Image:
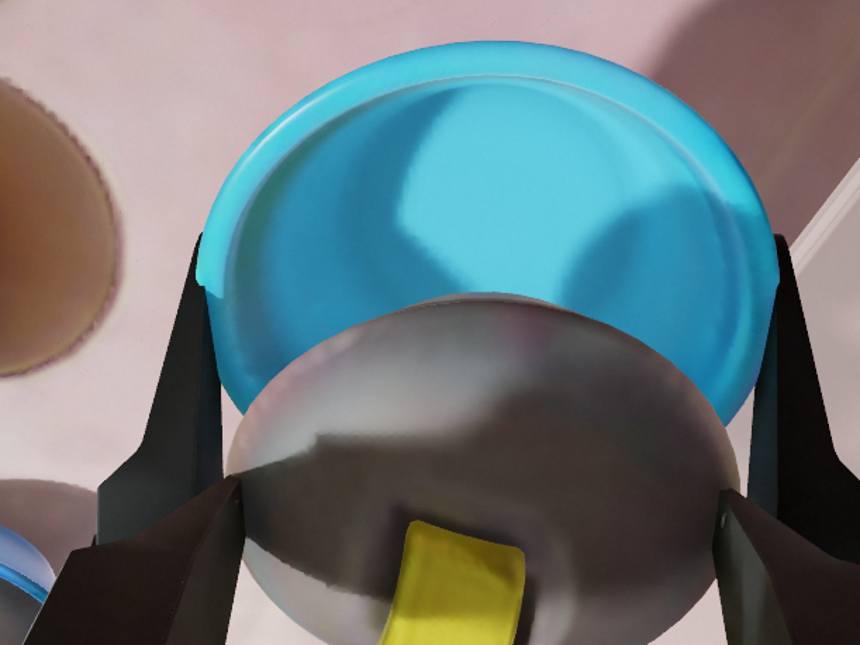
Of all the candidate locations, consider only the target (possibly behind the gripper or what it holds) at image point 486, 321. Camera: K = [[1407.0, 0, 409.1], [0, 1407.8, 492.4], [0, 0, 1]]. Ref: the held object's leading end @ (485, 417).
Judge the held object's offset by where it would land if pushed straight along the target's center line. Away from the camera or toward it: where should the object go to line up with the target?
Toward it
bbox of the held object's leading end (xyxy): [327, 284, 645, 531]
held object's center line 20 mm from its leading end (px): (482, 524)
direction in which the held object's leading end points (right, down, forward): [0.06, -0.69, 0.72]
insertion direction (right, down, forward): [0.05, -0.69, 0.72]
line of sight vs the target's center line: 36.5°
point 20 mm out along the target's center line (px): (485, 420)
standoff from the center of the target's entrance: 9 mm
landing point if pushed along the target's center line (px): (486, 374)
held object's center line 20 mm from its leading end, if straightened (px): (483, 524)
